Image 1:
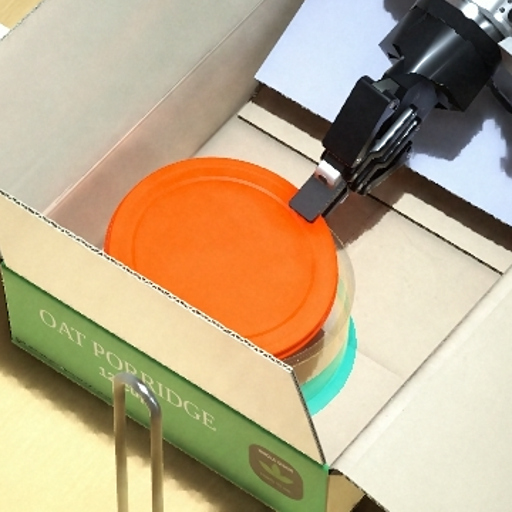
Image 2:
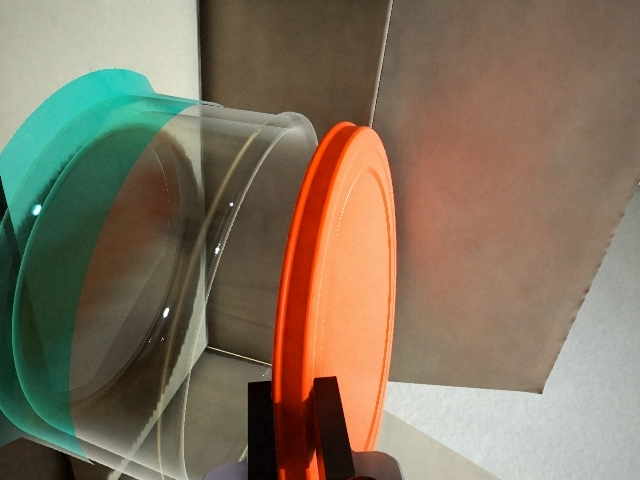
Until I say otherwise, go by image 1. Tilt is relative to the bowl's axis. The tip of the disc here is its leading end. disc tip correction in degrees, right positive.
10
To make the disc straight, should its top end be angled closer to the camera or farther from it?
It should be angled farther from the camera.
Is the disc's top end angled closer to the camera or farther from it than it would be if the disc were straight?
It's angled closer to the camera.
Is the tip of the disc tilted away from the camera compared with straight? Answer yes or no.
yes
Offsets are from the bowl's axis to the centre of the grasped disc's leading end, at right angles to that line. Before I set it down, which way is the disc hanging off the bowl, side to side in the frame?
Left
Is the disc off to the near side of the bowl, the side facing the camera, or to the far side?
near
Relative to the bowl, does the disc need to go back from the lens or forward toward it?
Back from the lens, 6.0 mm.
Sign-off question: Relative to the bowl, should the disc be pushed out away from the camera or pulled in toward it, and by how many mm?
Out away from the camera, 6.0 mm
